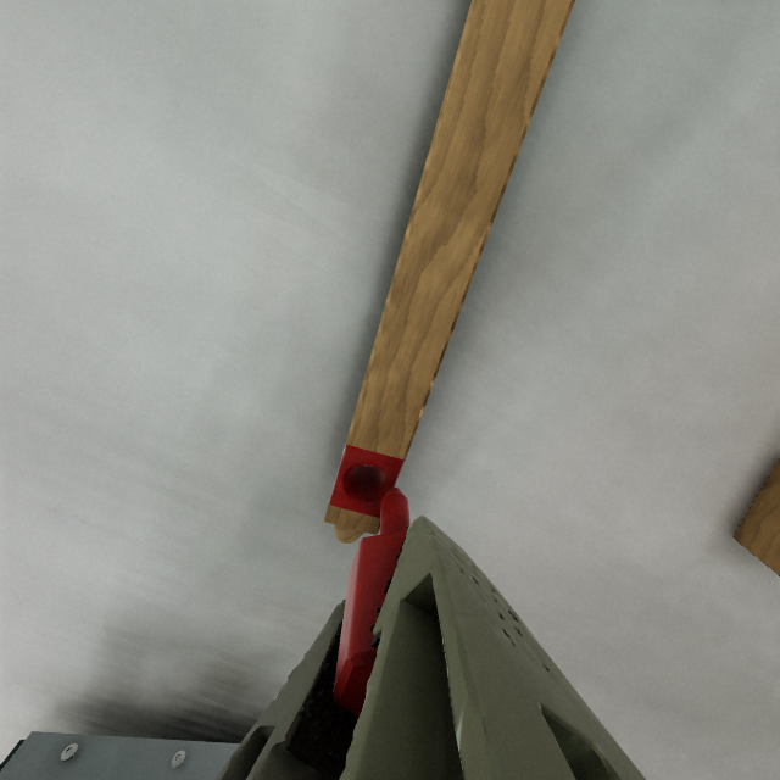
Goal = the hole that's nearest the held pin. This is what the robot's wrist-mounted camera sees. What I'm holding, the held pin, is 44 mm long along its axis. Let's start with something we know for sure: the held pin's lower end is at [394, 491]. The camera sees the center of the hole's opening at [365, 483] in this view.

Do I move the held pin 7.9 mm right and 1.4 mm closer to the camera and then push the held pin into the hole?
Not yet. That move goes the wrong way. Move the held pin 7.9 mm left and 1.4 mm closer to the camera. Then guide it straight in.

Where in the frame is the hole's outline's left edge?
[343, 481]

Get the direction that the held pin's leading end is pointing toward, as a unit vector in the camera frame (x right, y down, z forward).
[0.00, -0.35, 0.94]

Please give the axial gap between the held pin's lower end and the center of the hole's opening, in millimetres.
0.5

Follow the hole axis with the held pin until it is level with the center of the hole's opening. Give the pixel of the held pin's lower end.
[394, 490]
